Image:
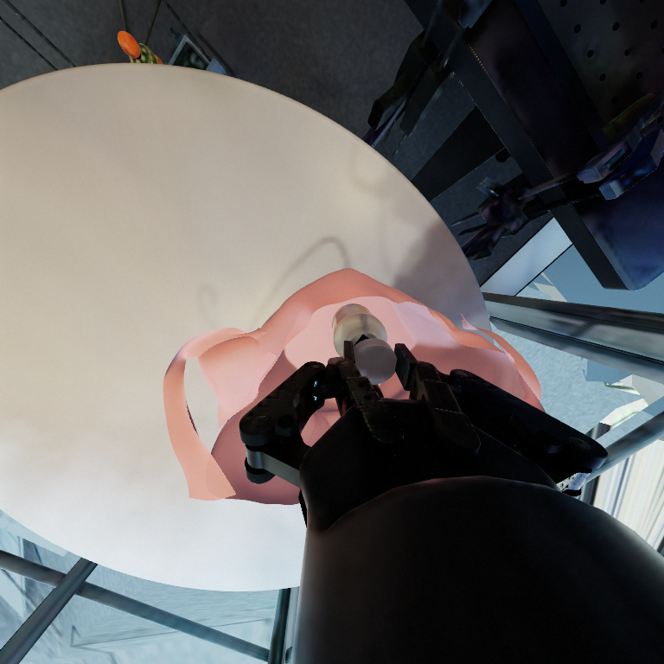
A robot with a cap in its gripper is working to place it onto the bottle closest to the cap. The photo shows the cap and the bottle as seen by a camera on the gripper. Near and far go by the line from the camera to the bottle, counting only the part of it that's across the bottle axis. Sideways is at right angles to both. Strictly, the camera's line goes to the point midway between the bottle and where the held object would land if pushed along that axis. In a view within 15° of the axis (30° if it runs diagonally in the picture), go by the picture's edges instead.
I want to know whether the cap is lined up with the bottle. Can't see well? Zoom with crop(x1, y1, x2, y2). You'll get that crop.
crop(310, 310, 410, 410)
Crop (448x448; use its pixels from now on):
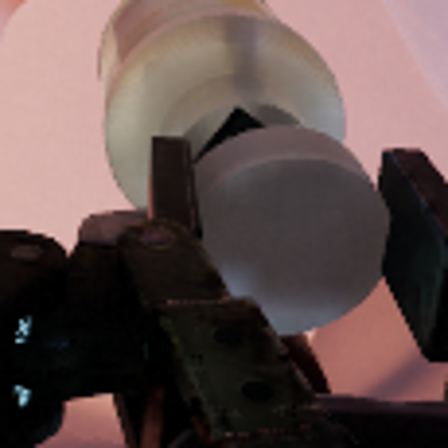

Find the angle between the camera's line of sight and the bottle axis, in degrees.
25

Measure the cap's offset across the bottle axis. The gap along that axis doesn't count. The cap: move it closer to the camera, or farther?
Closer

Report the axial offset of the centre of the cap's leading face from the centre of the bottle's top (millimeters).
8

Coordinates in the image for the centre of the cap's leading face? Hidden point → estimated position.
[272, 215]

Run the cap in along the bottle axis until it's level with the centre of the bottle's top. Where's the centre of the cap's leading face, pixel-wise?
[264, 198]

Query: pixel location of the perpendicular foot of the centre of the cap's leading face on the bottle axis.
[252, 191]

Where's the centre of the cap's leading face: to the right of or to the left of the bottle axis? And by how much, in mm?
1 mm right

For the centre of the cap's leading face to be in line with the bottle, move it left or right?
Left

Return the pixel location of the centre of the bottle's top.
[244, 175]
